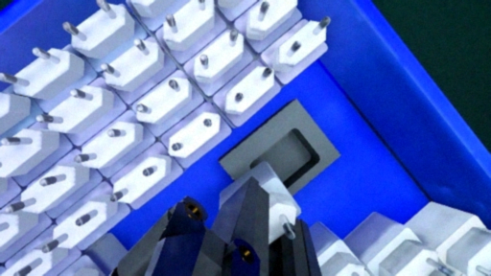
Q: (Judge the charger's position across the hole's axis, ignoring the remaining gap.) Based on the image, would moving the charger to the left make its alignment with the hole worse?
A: Yes
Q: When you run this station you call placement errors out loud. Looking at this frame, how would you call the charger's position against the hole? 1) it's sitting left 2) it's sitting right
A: 1
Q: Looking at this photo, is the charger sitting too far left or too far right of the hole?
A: It's sitting too far left.
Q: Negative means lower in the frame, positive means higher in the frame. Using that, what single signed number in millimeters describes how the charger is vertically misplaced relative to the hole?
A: -18.2 mm
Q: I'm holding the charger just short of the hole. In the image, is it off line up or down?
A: down
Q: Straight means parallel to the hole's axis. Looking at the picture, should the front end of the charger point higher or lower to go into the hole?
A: lower
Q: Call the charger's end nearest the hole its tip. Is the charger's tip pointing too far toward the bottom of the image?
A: No
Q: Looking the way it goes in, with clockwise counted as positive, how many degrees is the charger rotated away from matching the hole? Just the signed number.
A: +2.7
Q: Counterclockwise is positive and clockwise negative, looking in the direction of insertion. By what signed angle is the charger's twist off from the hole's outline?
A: -2.7°
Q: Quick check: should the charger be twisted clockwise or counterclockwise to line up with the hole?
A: counterclockwise
